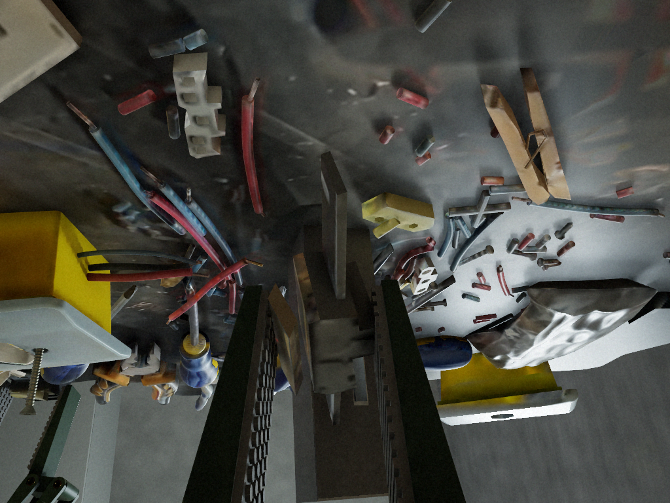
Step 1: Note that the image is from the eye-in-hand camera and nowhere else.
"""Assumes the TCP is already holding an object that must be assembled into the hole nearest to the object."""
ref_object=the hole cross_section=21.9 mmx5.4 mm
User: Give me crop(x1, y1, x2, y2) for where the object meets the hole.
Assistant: crop(230, 183, 550, 503)
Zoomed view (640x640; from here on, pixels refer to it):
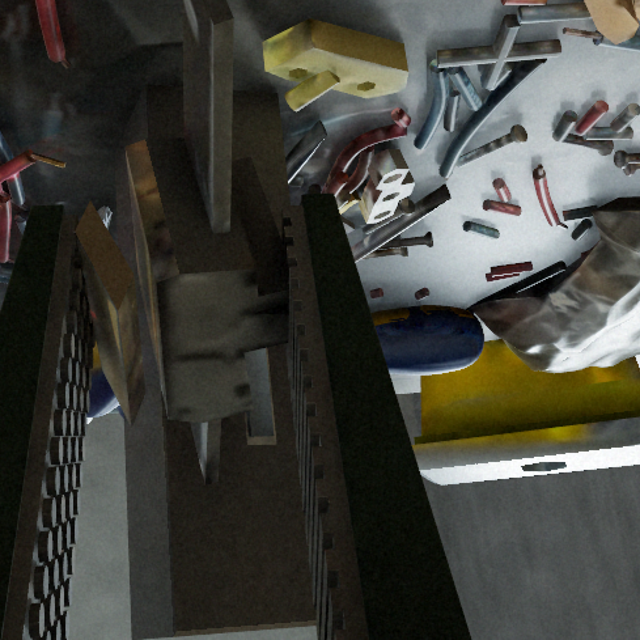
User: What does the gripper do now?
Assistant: Tilt the object's rear end 14.5 degrees to the right and 22.2 degrees toward the bottom of the picture, pivoting on its leading end. Twist it 5.5 degrees clockwise, as seen from its rear end. Move the object 15 mm to the right and 14 mm toward the top of the picture. Then push it straight in.
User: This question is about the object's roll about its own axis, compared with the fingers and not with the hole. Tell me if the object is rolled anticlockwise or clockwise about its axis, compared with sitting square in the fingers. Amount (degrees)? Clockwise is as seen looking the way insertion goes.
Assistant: Anticlockwise, 11.1 degrees
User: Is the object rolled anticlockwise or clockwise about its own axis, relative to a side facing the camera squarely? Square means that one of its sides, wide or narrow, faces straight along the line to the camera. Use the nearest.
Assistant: Anticlockwise
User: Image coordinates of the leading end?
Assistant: (200, 439)
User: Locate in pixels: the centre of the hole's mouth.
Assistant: (256, 381)
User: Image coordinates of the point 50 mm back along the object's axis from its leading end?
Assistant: (196, 253)
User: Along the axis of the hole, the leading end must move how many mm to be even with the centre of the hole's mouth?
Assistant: 12 mm
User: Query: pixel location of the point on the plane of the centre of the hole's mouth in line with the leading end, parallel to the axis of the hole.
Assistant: (183, 450)
